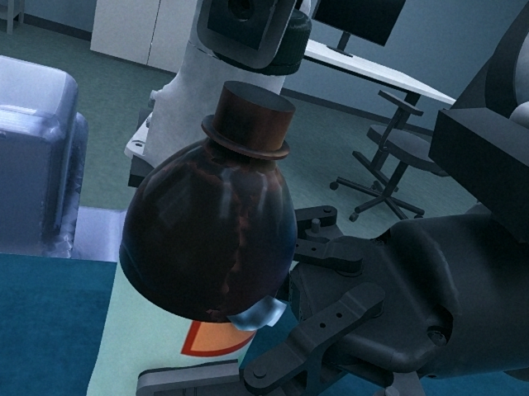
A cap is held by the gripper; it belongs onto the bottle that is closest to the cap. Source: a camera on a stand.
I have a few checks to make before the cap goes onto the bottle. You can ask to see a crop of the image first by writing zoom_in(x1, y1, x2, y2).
zoom_in(160, 0, 360, 200)
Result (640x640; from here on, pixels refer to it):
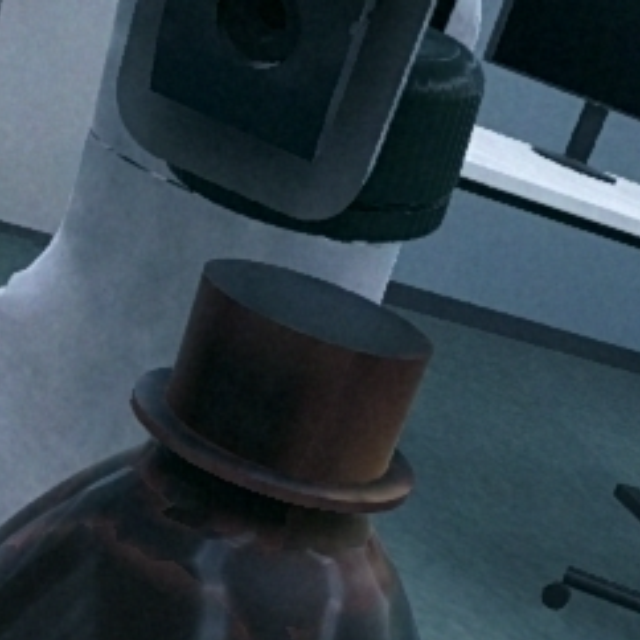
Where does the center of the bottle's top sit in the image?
(320, 306)
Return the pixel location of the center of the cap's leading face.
(305, 186)
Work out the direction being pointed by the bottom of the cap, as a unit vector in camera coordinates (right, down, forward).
[-0.22, 0.79, 0.58]
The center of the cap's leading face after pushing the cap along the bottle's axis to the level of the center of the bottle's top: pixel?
(273, 285)
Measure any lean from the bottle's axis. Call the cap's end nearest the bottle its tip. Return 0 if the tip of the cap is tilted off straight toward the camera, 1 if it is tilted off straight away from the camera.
1
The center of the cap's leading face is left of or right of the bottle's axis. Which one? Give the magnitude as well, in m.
0.0053 m left
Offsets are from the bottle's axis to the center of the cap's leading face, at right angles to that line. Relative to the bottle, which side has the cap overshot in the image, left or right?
Left
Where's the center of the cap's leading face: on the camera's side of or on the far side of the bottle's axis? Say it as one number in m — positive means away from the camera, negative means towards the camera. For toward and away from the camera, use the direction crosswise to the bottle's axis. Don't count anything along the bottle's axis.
0.0015
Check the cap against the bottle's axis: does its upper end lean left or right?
Left
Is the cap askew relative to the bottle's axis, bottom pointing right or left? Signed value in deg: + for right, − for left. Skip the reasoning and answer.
6.6
